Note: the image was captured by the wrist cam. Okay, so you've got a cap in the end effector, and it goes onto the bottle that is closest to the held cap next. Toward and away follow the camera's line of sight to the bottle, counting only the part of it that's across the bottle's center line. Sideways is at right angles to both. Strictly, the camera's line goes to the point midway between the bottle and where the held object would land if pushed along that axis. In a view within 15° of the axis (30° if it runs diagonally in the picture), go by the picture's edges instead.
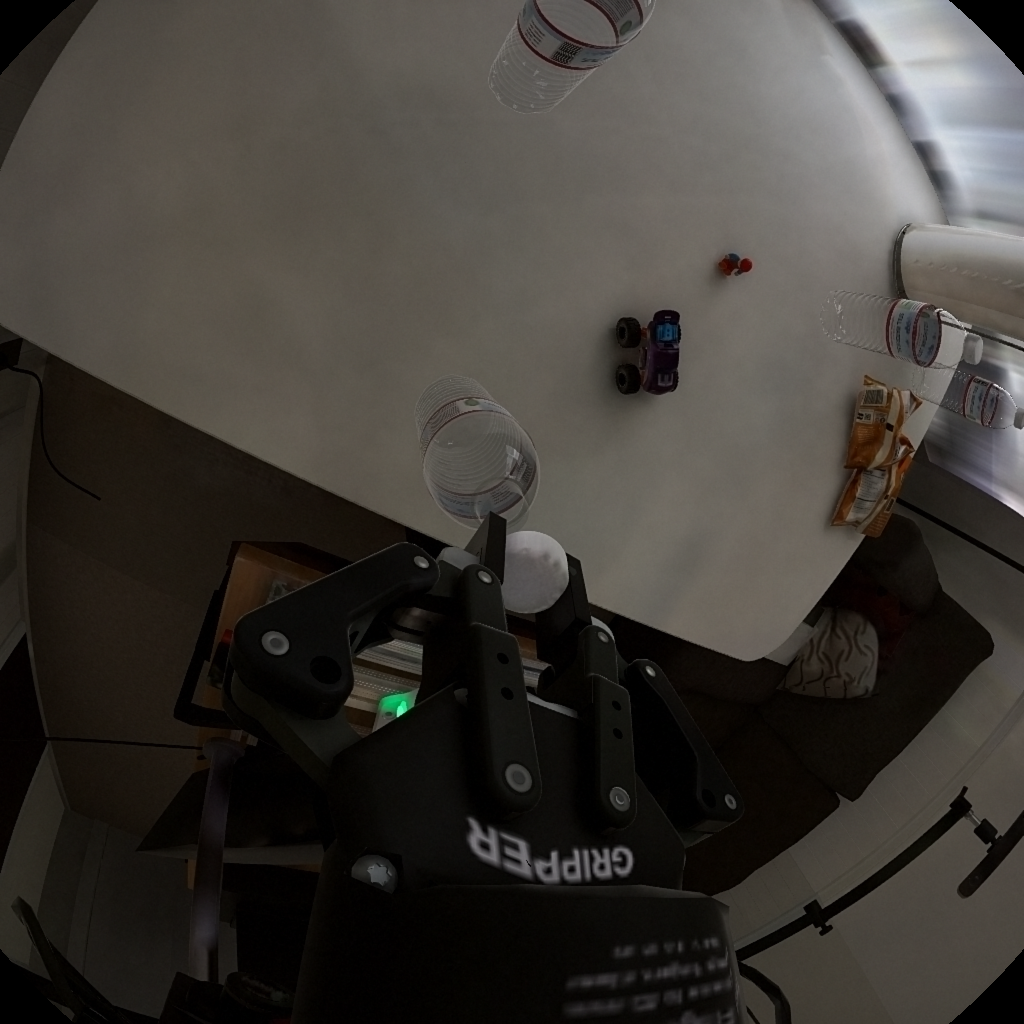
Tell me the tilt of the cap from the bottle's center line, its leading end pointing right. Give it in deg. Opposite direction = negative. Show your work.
Leading end at (527, 564)
10 mm back along its center line: (527, 581)
If it were straight, that would be at (535, 580)
The difference has a component of 7.0 px left
At about 2.98 px/mm, that's 7.0 / 2.98 = 2.3 mm
Its tail end leans asin(2.3 / 10) = 13° that way, so its leading end points right
So: 13

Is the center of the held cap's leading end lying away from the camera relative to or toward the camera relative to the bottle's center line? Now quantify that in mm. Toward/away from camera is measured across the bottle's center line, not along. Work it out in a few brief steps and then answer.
Leading end at (527, 564), bottle at (504, 514)
Gap along the axis ≈ 45.6 mm
Pushed straight on, it lands at (498, 507)
Its miss has a component of 8.6 px toward the camera
Scale that way ≈ 1.97 px/mm
Offset = 8.6 / 1.97 = 4.4 mm
So: toward, 4.4 mm

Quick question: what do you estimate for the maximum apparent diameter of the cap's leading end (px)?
80 px

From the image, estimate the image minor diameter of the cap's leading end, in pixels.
66 px

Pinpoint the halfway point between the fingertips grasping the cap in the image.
(521, 557)

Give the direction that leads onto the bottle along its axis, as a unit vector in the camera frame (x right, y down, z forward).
[-0.24, -0.45, 0.86]

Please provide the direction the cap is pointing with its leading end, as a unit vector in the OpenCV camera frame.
[0.01, -0.46, 0.89]
